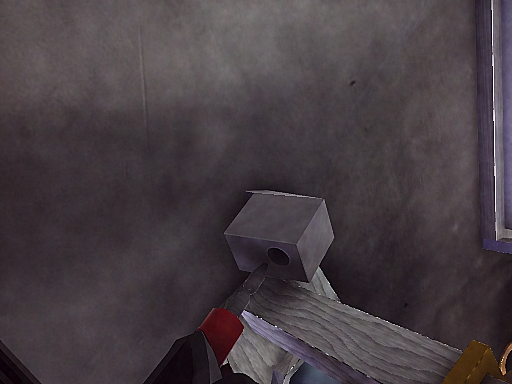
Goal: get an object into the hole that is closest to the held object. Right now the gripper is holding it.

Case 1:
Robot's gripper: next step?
Move the object 3 mm right and 8 mm to the near side. Then guide it straight in.
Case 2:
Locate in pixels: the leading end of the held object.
(265, 264)
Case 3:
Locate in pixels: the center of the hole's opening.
(278, 256)
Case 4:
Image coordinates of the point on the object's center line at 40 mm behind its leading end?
(217, 336)
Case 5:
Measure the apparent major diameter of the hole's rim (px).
24 px
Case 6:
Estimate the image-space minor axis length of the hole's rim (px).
14 px
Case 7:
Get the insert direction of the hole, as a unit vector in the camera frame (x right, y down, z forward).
[0.46, -0.61, 0.64]
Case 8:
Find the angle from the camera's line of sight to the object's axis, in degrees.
54.1°
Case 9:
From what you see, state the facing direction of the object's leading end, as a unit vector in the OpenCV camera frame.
[0.47, -0.58, 0.67]
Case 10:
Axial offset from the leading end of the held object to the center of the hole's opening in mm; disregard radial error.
1 mm
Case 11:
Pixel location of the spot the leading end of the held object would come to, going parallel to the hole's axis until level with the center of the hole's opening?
(267, 262)
